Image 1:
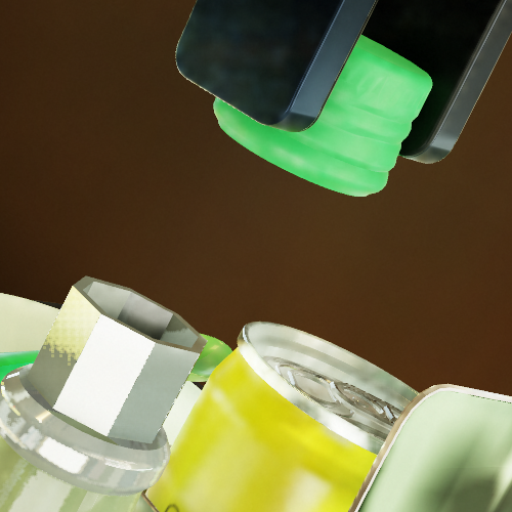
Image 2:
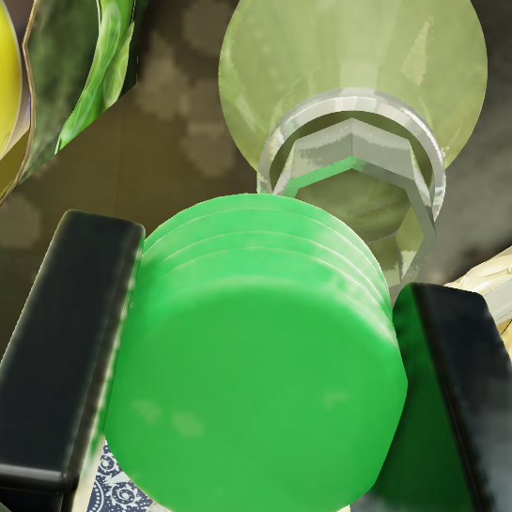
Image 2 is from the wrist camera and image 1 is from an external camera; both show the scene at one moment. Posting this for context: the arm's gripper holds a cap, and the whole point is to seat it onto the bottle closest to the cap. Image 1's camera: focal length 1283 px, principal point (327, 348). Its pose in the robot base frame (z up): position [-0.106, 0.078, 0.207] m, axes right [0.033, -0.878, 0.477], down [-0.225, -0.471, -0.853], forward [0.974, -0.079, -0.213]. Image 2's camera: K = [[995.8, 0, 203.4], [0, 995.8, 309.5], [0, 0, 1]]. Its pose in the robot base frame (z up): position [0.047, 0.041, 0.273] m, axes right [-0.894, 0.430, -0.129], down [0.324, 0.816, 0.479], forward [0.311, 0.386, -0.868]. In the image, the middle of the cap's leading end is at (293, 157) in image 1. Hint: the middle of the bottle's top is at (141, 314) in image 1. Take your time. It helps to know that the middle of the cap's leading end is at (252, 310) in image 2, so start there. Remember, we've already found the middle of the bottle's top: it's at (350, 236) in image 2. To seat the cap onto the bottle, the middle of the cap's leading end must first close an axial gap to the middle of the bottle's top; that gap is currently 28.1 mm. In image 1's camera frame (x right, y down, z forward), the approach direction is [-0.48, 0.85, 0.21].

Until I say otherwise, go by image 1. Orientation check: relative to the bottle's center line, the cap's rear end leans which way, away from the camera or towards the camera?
towards

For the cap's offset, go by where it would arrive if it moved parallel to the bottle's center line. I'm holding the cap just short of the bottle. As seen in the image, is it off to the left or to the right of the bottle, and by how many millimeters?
To the right, 8 mm

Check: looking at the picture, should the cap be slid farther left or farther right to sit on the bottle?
Farther left

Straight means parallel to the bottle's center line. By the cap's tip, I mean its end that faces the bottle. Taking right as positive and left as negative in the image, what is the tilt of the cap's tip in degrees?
3°

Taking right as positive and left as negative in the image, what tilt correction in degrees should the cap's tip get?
-3°

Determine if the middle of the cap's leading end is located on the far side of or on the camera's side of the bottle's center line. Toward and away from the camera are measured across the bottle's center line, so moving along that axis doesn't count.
far side

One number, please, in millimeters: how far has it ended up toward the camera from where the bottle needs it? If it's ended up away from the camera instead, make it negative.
-6 mm
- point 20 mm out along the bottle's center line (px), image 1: (208, 185)
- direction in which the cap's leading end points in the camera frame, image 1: [-0.44, 0.85, 0.29]
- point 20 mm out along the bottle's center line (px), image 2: (349, 316)
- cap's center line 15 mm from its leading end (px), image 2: (252, 398)
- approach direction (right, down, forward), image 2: [0.13, -0.48, 0.87]
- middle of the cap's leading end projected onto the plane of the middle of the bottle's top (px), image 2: (272, 199)
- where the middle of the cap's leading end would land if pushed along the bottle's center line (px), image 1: (200, 331)

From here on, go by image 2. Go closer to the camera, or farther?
Farther.

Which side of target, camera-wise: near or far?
Near.
